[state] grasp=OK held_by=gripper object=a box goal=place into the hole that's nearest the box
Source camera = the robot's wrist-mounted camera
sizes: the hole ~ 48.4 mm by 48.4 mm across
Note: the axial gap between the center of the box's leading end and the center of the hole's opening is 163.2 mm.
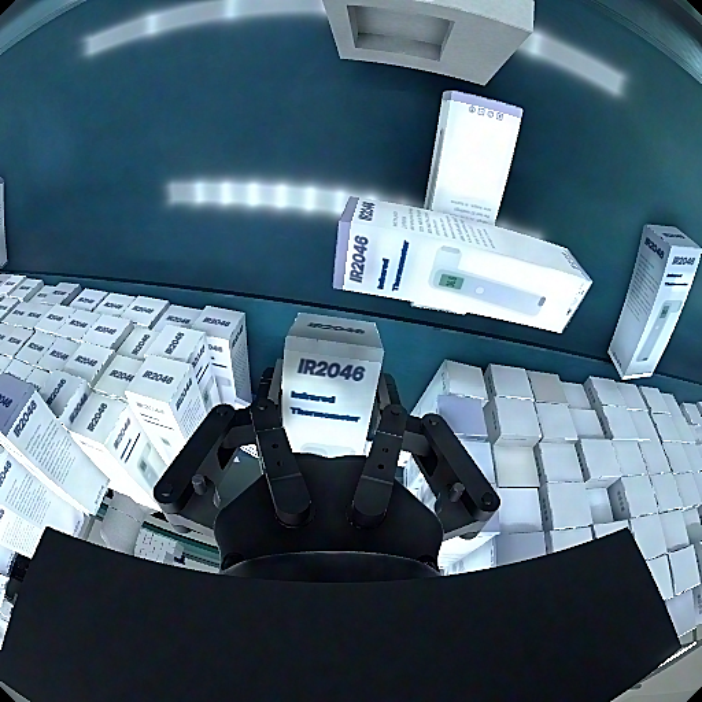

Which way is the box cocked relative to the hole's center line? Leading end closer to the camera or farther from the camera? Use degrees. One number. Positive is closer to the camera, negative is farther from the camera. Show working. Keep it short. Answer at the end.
If it were straight, the box would be seen about 111° from end-on
It's seen about 107° from end-on
Its back end leans 111 - 107 = 4° closer to the camera, so its leading end points farther from the camera
Final answer: -4
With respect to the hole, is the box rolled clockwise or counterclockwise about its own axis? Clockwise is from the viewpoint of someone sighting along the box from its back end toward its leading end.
Clockwise
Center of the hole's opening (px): (398, 34)
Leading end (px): (336, 328)
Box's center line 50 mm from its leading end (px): (325, 408)
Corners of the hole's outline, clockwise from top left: (346, 4), (455, 21), (439, 61), (354, 47)
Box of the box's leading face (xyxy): [285, 311, 384, 349]
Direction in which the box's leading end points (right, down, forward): [0.15, -0.93, -0.34]
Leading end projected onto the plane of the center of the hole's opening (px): (387, 31)
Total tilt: 4°
